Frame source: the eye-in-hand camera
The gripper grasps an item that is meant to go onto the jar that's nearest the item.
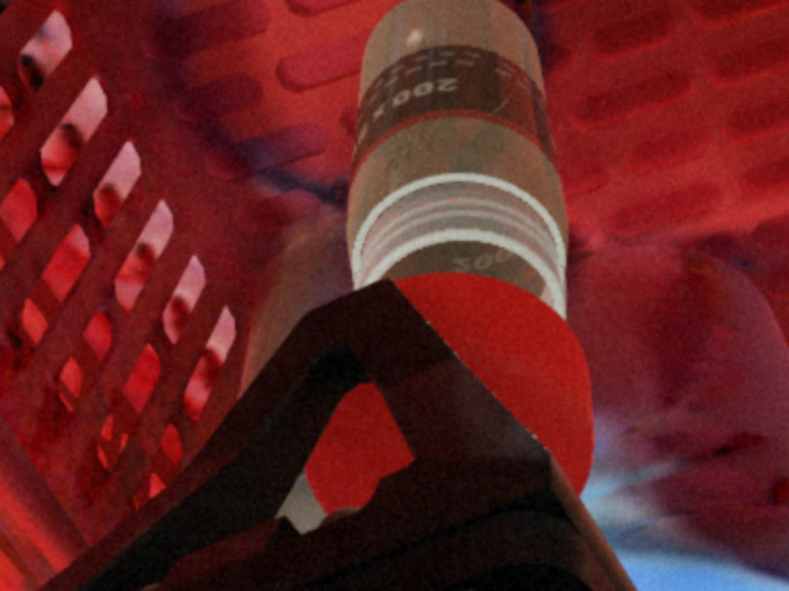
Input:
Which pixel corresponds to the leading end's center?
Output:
(449, 387)
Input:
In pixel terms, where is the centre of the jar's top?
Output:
(461, 320)
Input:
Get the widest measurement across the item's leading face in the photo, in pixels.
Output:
282 px
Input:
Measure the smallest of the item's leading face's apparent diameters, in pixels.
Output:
218 px
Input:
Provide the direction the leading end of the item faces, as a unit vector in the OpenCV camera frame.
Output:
[-0.04, -0.55, 0.84]
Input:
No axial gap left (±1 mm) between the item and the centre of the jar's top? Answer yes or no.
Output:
no
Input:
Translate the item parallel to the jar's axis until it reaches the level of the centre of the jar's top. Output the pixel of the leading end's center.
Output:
(447, 319)
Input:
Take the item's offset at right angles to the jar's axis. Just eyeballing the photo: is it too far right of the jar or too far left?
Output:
It's too far left.
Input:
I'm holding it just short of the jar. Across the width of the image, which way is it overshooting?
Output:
To the left.
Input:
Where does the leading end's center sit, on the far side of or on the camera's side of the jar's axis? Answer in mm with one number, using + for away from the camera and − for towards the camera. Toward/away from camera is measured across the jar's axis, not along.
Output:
-0.3
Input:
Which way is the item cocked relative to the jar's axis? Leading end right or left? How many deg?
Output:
right, 1 deg
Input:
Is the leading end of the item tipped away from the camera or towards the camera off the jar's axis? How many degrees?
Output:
0 deg
